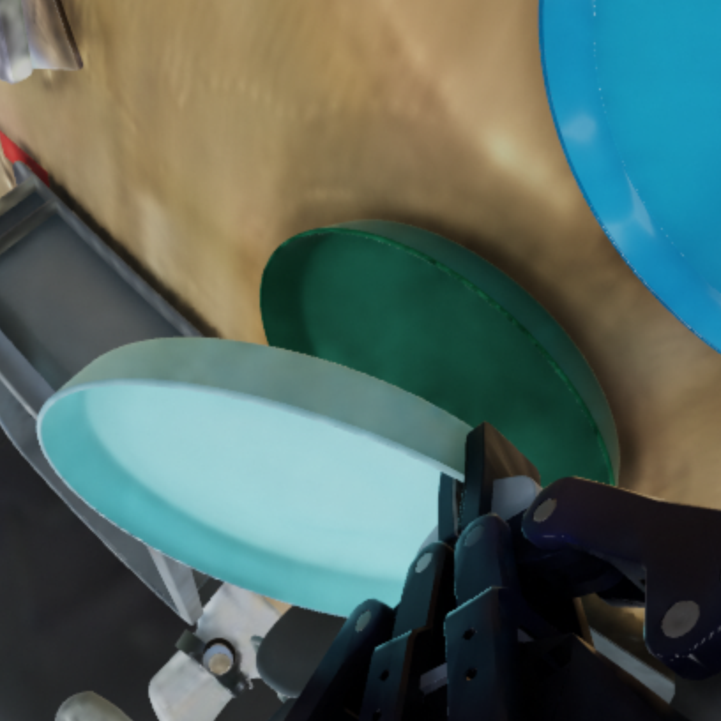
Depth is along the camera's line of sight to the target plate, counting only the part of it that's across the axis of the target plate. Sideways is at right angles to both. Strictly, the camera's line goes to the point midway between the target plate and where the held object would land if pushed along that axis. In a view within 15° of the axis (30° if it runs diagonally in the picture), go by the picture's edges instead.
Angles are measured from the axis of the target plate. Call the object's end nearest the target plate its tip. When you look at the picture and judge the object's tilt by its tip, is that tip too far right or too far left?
The tip is too far left.

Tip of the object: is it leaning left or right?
Left.

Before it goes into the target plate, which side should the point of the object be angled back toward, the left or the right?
It should be angled back toward the right.

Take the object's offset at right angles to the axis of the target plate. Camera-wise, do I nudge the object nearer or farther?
farther

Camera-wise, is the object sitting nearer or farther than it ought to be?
nearer

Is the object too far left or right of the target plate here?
left

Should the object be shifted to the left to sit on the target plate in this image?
No
